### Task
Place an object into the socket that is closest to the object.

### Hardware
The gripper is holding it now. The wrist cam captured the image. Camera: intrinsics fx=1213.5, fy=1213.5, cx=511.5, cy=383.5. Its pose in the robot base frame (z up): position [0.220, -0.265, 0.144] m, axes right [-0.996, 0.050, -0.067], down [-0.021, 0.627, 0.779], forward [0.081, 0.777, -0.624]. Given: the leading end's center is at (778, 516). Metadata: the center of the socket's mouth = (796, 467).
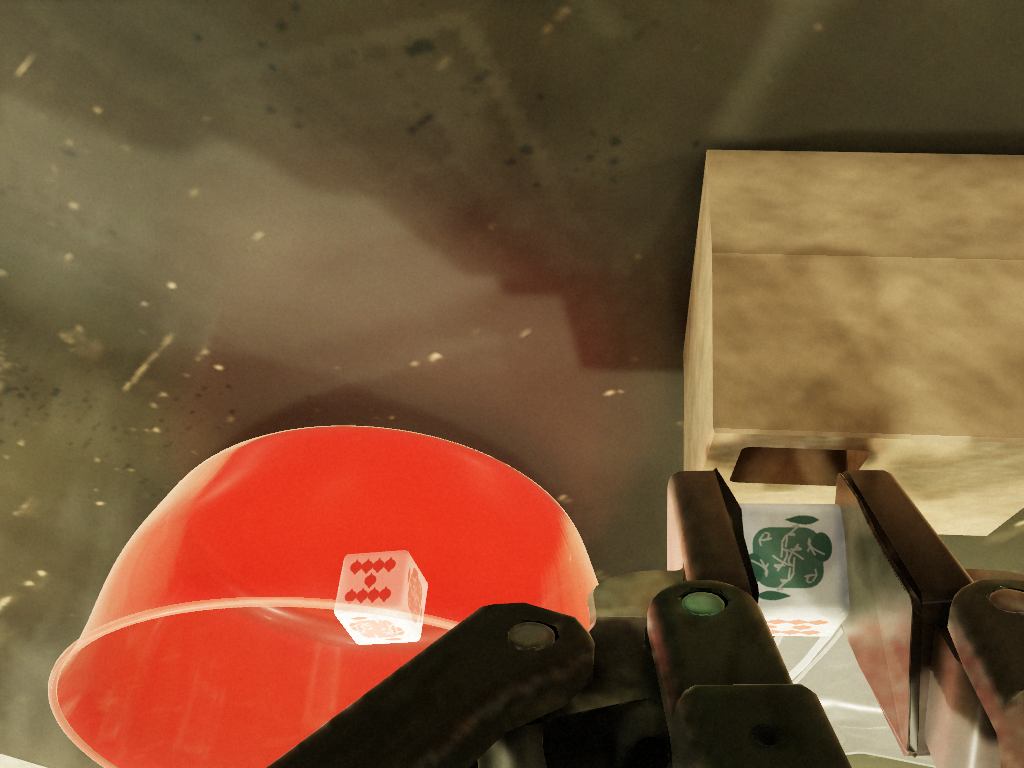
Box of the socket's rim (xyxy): [728, 446, 872, 486]
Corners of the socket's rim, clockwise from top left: (742, 446), (872, 450), (846, 486), (728, 482)
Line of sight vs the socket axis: 73°
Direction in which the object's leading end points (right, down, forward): [0.03, -0.93, 0.37]
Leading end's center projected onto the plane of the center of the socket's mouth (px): (777, 472)
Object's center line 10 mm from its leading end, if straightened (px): (780, 585)
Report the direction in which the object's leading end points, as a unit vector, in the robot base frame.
[0.02, -0.29, -0.96]
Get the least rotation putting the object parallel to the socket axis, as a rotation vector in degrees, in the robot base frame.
[-1, 1, 0]
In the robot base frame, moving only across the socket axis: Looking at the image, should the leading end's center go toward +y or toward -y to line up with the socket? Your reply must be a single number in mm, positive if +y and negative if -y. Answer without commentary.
-2.8
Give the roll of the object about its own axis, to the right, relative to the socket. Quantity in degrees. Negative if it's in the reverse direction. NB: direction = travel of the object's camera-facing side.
-2
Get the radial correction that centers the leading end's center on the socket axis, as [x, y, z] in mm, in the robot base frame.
[-2.4, -2.8, 0.9]
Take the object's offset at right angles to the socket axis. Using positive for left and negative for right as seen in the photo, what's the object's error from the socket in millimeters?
+2.8 mm
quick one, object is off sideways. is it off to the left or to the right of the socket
to the left
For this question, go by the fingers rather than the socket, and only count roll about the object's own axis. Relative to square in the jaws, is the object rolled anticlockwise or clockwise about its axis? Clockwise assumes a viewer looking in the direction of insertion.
Anticlockwise
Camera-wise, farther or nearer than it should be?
Farther
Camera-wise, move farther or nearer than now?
Nearer
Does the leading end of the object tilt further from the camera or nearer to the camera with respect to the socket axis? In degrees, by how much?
Further, 1°
